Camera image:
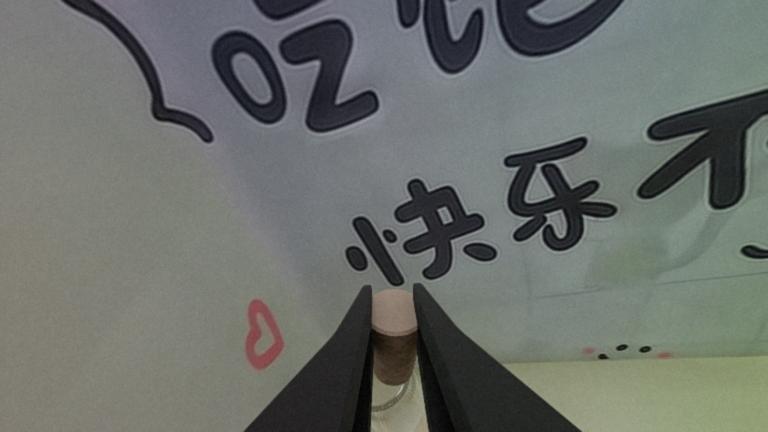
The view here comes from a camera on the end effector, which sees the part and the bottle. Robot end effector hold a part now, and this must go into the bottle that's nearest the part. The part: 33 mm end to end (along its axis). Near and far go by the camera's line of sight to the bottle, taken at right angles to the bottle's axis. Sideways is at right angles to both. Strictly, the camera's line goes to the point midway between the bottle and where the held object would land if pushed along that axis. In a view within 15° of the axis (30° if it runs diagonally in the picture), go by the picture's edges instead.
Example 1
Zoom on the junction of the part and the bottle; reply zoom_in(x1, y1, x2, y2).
zoom_in(320, 272, 480, 432)
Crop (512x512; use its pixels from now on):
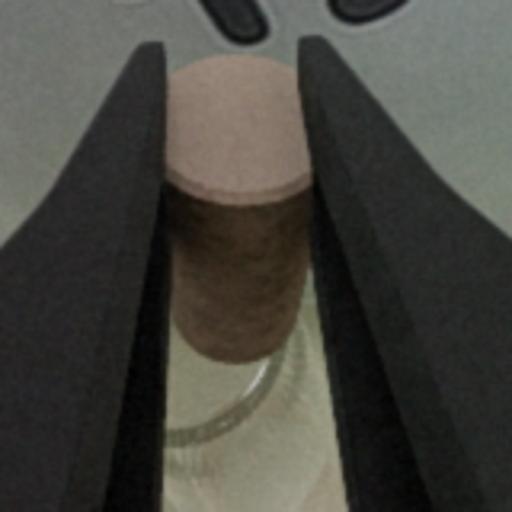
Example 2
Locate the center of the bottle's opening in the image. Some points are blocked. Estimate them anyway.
(186, 326)
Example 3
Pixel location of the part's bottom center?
(234, 305)
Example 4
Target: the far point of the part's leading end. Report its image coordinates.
(204, 255)
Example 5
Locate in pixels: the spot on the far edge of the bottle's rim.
(152, 263)
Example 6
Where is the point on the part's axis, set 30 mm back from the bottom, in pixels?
(239, 139)
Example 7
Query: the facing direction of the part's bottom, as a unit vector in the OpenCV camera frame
[0.00, 0.89, 0.46]
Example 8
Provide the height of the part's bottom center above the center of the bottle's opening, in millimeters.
2 mm
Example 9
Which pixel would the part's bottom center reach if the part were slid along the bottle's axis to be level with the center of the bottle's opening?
(239, 315)
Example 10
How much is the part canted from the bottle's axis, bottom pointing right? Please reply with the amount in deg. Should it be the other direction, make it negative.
-18
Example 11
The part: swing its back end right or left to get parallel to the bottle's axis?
Left
